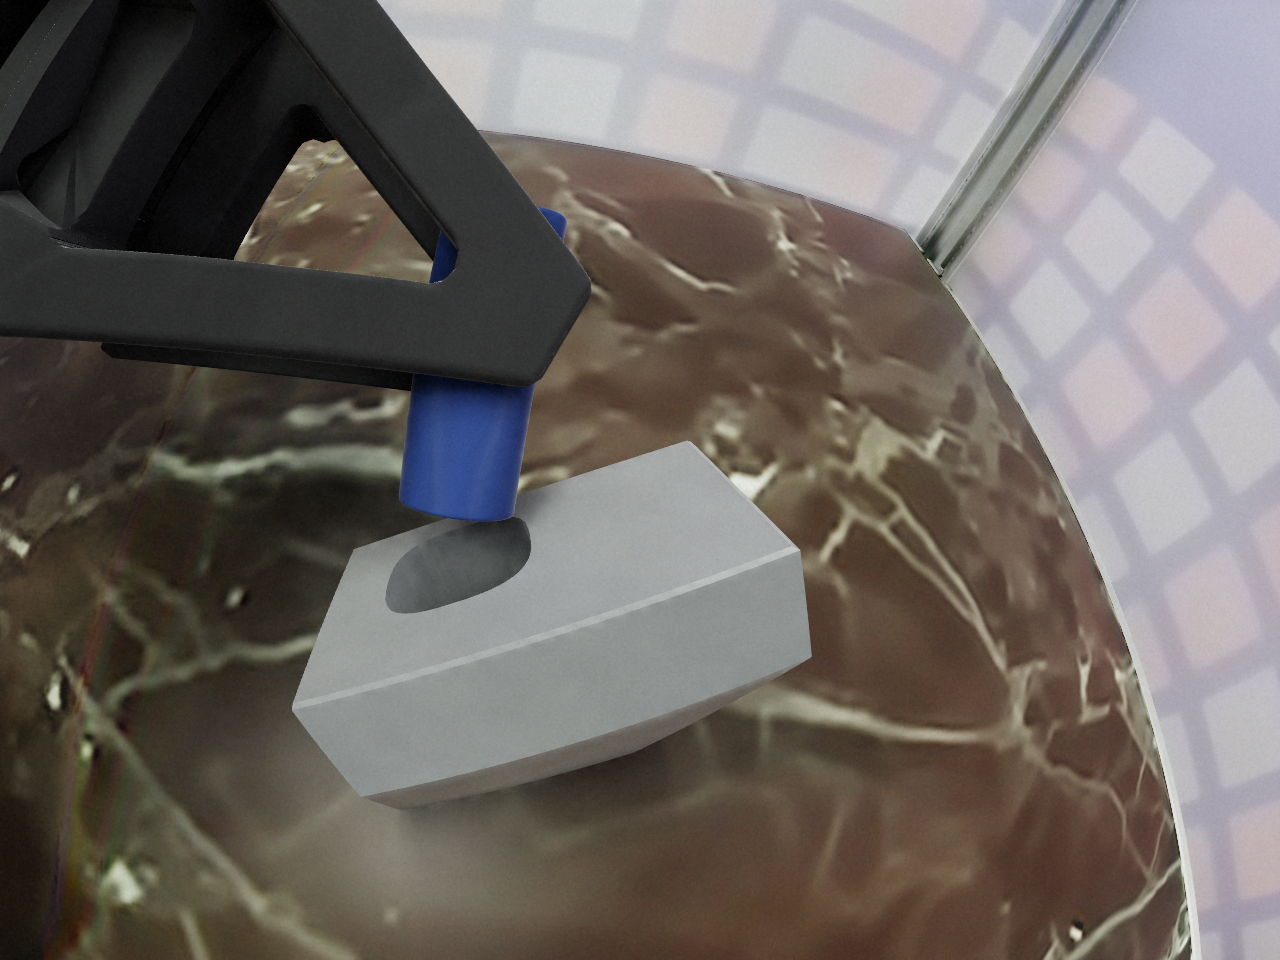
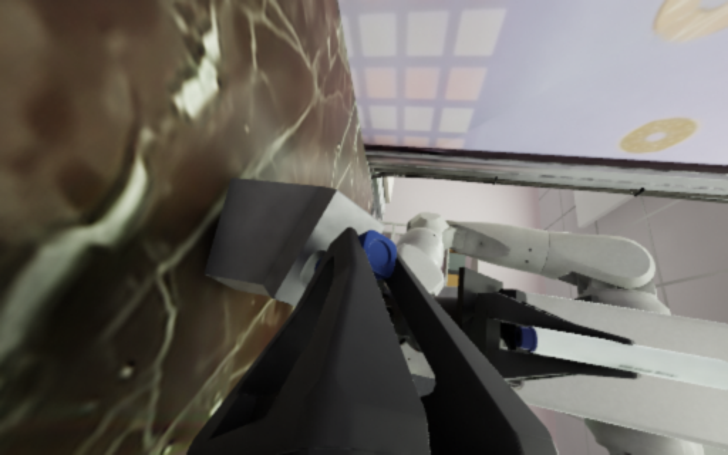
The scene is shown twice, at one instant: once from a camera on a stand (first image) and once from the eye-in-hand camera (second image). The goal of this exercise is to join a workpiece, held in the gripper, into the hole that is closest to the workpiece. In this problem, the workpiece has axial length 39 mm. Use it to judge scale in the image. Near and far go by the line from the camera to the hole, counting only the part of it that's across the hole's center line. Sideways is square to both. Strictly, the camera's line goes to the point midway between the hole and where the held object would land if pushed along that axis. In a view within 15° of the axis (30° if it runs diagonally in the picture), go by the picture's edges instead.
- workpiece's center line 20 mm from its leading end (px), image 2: [351, 263]
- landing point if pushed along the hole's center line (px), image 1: [474, 551]
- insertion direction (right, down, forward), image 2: [-0.57, -0.21, 0.80]
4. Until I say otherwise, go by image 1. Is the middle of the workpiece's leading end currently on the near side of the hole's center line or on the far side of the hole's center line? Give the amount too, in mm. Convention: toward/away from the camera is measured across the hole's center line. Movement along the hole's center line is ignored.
0.7 mm to the far side
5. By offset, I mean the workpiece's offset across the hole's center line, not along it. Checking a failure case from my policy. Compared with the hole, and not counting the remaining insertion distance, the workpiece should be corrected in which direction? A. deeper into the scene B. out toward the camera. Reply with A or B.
B
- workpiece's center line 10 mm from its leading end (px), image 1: [466, 432]
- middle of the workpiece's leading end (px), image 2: [329, 271]
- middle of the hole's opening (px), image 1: [457, 560]
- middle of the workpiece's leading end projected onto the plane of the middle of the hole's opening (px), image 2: [322, 266]
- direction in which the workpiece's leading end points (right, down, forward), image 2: [-0.58, 0.30, 0.75]
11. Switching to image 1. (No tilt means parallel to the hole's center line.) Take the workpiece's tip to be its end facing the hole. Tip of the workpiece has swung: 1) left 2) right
1
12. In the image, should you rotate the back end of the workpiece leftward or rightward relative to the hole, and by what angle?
Leftward, 29°
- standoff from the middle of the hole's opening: 7.2 mm
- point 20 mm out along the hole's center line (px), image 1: [402, 427]
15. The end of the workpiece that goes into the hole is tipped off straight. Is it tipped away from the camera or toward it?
toward
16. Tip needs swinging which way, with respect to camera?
Away from the camera.
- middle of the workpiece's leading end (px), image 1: [456, 506]
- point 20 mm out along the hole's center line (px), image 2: [341, 287]
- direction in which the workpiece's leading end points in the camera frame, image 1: [-0.18, 0.98, 0.12]
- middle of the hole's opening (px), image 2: [321, 272]
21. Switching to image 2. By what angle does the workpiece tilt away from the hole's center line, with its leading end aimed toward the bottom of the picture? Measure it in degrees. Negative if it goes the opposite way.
25
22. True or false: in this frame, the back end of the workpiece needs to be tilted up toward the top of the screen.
False
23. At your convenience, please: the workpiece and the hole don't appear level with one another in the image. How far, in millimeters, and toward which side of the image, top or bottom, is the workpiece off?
Toward the top, 2.3 mm
